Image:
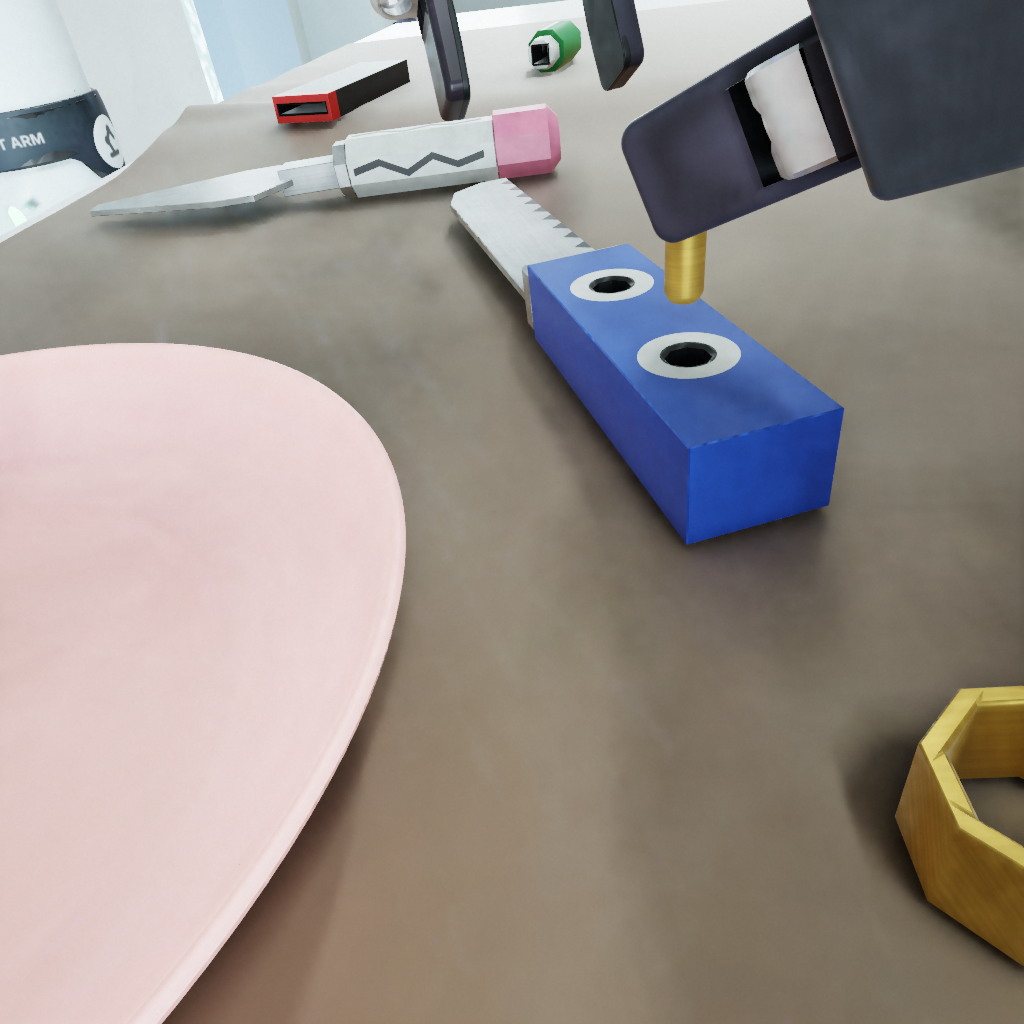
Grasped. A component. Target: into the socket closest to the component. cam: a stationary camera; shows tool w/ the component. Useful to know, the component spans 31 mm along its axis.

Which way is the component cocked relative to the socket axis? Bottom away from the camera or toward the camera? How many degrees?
0°
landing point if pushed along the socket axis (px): (682,341)
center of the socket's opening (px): (687,354)

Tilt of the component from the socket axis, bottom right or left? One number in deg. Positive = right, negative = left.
-1
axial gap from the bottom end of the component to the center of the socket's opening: 9 mm

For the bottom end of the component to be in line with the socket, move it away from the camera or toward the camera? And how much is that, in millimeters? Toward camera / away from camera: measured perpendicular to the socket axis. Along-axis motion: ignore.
6 mm toward

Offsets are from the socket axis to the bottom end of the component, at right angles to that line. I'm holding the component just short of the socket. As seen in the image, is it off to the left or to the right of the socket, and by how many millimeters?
To the left, 1 mm

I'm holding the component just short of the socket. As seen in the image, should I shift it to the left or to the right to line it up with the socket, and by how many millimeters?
To the right, 1 mm
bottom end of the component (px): (683,299)
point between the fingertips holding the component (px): (671,168)
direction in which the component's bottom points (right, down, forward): [0.10, 0.79, 0.61]
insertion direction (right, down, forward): [0.12, 0.79, 0.60]
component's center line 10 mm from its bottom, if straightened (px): (684,251)
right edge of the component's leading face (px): (702,299)
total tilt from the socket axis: 1°
